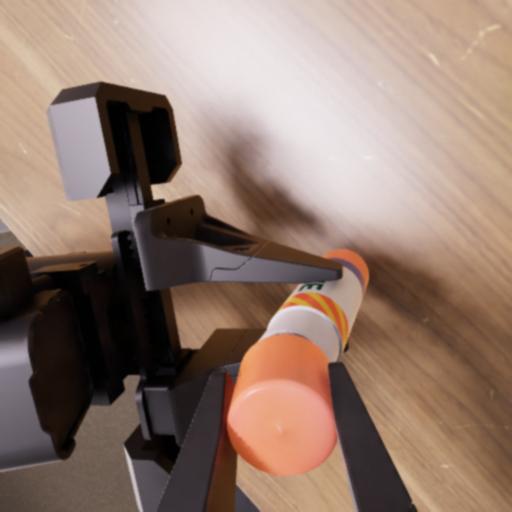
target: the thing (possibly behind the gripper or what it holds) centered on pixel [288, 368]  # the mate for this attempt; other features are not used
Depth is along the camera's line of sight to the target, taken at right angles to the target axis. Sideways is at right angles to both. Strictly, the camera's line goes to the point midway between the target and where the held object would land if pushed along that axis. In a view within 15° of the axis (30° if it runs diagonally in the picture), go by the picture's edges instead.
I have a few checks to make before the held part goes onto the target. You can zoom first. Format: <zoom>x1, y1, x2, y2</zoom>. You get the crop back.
<zoom>190, 300, 380, 490</zoom>
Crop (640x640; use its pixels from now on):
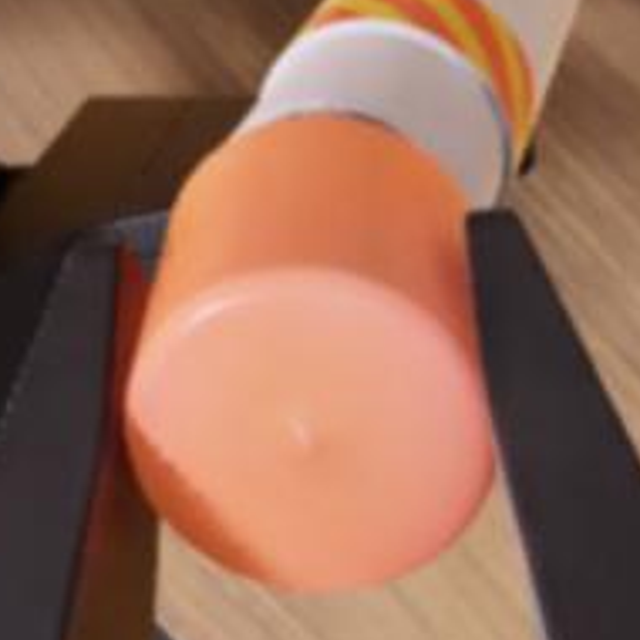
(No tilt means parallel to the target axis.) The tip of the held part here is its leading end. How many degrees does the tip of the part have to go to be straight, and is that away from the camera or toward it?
7°, toward the camera
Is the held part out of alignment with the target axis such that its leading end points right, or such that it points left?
left
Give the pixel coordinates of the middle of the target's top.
[332, 229]
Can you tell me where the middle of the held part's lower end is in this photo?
[322, 258]
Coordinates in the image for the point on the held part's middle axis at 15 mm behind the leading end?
[315, 360]
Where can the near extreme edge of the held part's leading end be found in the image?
[389, 129]
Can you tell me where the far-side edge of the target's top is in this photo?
[278, 327]
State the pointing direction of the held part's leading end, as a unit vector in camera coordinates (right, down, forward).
[0.10, -0.26, 0.96]
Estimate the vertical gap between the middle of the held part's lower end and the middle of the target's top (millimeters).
4.8
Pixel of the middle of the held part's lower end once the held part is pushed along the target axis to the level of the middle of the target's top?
[337, 230]
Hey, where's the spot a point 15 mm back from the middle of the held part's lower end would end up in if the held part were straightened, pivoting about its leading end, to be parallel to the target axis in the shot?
[268, 356]
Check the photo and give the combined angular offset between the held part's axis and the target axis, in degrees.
14
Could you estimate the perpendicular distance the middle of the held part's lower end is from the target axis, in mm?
0.5
